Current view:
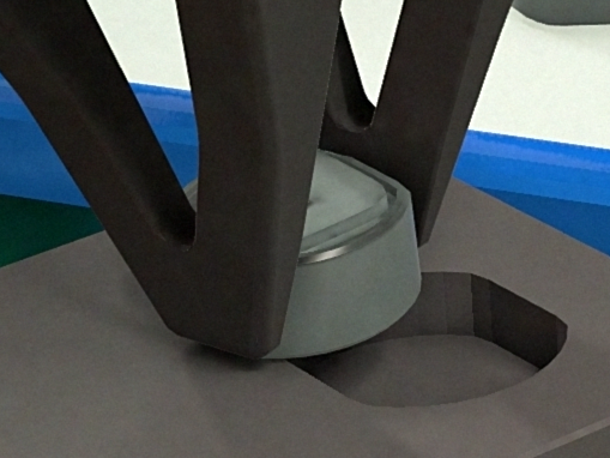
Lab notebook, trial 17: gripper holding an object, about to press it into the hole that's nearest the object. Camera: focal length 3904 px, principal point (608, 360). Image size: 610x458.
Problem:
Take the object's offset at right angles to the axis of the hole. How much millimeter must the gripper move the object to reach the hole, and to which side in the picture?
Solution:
13.3 mm to the right

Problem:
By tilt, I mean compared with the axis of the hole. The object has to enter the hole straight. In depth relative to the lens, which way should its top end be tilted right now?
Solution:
Away from the lens

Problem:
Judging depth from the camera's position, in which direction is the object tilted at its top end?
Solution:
Toward the camera's position

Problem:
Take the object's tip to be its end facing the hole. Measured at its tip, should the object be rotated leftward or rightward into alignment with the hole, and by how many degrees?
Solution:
Leftward, 3.1°

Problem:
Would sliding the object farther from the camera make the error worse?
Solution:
Yes

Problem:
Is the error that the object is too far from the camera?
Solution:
Yes

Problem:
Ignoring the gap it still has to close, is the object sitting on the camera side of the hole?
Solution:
No
